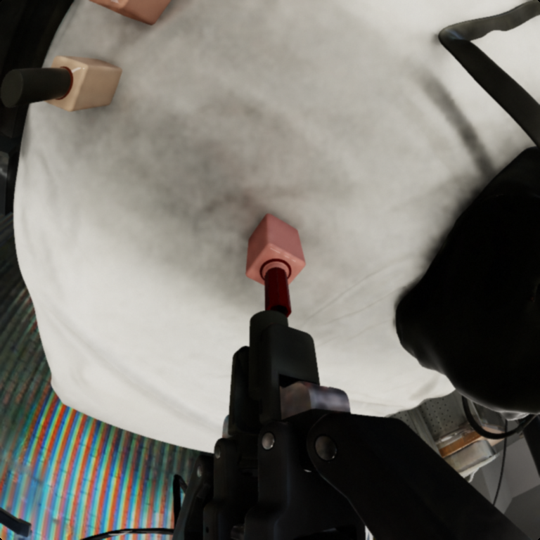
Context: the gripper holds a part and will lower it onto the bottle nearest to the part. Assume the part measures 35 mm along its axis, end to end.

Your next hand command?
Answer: Swing the part's back end 5.2° towards the camera, pivoting on its leading end. Move the part 4.6 mm right and 4.2 mm away from the camera. Then slide it straight on.
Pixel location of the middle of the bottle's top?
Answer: (278, 312)
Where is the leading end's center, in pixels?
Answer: (268, 321)
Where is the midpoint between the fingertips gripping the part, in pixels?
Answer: (271, 345)
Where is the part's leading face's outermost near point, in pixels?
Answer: (267, 309)
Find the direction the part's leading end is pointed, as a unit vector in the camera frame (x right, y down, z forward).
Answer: [-0.03, -0.66, 0.75]
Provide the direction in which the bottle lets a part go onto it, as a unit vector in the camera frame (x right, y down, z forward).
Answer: [-0.02, -0.59, 0.81]
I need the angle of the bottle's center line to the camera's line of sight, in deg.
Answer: 45.6
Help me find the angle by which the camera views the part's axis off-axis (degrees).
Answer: 52.9
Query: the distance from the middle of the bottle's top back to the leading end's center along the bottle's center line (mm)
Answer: 10.0
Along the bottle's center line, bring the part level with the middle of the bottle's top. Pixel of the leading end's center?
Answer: (268, 306)
